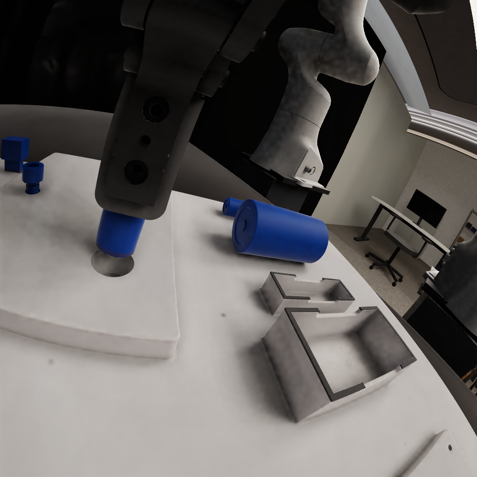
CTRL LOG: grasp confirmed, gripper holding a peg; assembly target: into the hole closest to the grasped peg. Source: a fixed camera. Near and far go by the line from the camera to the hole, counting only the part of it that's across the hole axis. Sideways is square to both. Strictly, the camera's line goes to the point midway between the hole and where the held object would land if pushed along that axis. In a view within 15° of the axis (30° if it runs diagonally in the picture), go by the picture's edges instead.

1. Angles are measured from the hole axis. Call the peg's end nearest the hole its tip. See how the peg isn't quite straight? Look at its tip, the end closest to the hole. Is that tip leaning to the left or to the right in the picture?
Left
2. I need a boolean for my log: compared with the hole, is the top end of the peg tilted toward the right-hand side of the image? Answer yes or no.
yes
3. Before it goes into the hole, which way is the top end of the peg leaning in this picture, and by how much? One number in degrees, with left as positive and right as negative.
-8°
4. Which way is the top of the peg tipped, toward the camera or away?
away
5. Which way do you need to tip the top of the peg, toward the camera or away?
toward
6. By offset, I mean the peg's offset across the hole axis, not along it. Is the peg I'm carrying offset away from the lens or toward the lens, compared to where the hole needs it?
It's offset away from the lens.
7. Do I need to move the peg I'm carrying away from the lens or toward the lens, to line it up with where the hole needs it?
I need to move it toward the lens.
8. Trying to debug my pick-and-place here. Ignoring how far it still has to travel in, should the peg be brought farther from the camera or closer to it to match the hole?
Closer
